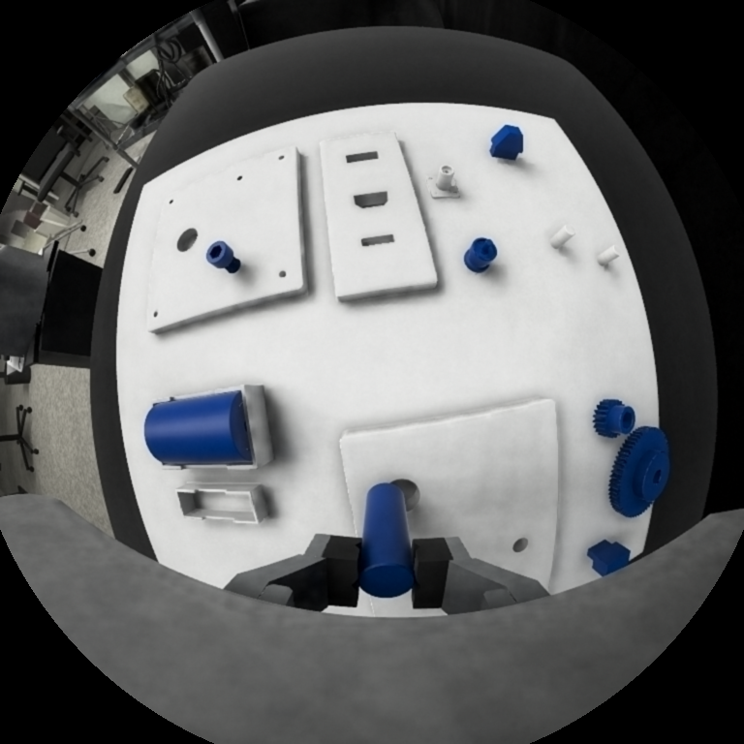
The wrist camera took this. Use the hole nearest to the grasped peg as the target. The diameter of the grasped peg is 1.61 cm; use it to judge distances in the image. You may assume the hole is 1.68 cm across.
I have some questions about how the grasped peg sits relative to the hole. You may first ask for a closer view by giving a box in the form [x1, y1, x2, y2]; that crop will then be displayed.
[310, 430, 480, 600]
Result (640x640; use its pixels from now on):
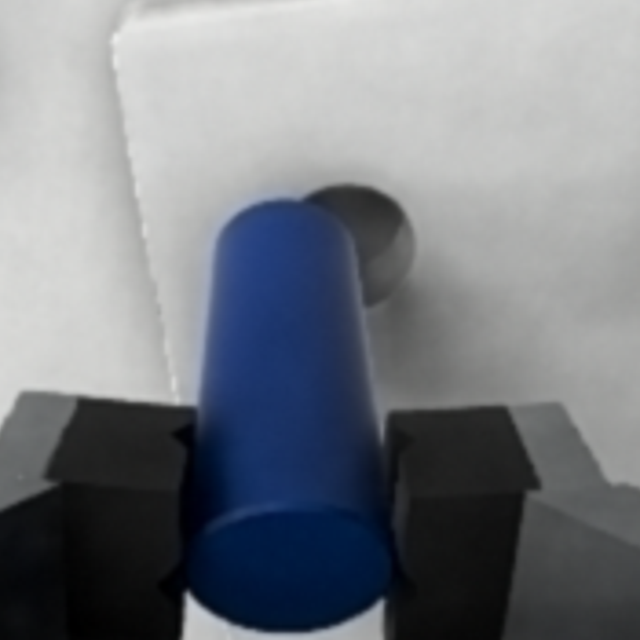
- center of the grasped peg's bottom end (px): (284, 257)
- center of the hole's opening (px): (345, 250)
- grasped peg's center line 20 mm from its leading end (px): (286, 360)
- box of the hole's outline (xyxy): [274, 185, 415, 311]
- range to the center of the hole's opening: 12.9 cm
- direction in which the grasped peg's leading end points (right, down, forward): [0.03, -0.09, 1.00]
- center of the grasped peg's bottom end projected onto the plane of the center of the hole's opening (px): (284, 239)
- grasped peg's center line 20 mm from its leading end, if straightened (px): (282, 335)
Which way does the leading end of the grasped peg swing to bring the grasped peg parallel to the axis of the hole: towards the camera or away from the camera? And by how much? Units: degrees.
9 degrees away
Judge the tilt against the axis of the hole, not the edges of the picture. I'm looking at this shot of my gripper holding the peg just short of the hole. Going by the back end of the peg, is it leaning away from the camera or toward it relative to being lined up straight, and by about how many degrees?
Away from the camera, 9°
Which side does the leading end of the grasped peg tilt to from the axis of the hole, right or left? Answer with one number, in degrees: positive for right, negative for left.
0
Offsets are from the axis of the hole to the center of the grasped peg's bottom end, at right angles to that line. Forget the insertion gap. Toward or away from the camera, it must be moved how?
Away from the camera
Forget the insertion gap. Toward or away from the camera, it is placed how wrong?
Too much toward the camera
